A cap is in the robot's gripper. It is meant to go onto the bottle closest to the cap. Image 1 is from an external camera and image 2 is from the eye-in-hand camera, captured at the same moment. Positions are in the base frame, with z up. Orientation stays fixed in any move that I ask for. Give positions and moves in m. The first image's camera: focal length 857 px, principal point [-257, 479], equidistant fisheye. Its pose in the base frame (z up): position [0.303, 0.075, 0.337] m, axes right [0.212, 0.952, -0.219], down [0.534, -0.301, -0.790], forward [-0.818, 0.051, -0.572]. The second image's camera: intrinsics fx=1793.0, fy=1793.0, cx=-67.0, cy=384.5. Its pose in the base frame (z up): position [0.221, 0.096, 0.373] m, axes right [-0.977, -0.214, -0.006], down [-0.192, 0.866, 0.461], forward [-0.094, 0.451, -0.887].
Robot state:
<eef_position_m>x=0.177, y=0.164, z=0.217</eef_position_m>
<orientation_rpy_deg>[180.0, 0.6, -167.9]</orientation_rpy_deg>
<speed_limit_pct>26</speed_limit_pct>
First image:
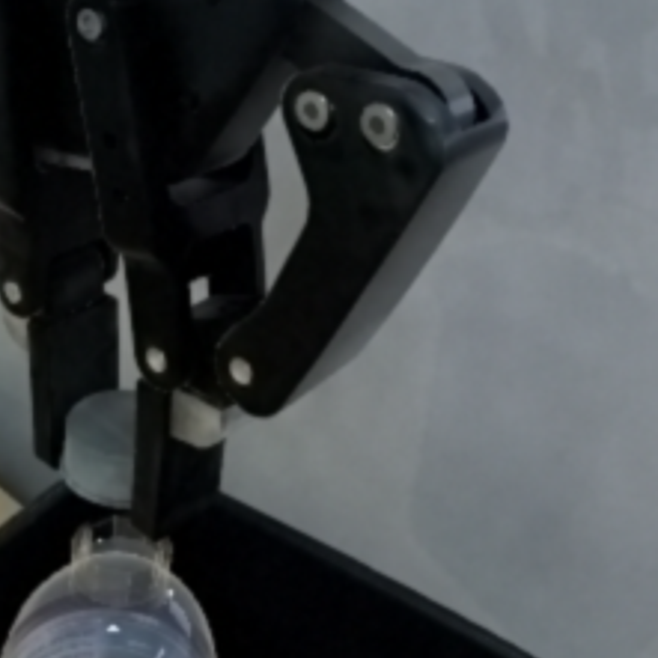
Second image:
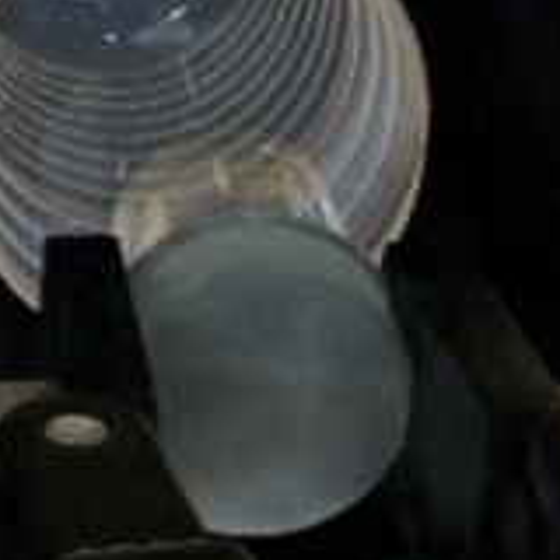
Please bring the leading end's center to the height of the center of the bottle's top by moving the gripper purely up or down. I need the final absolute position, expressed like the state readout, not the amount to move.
x=0.177, y=0.164, z=0.188
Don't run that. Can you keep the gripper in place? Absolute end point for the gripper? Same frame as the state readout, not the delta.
x=0.177, y=0.164, z=0.217
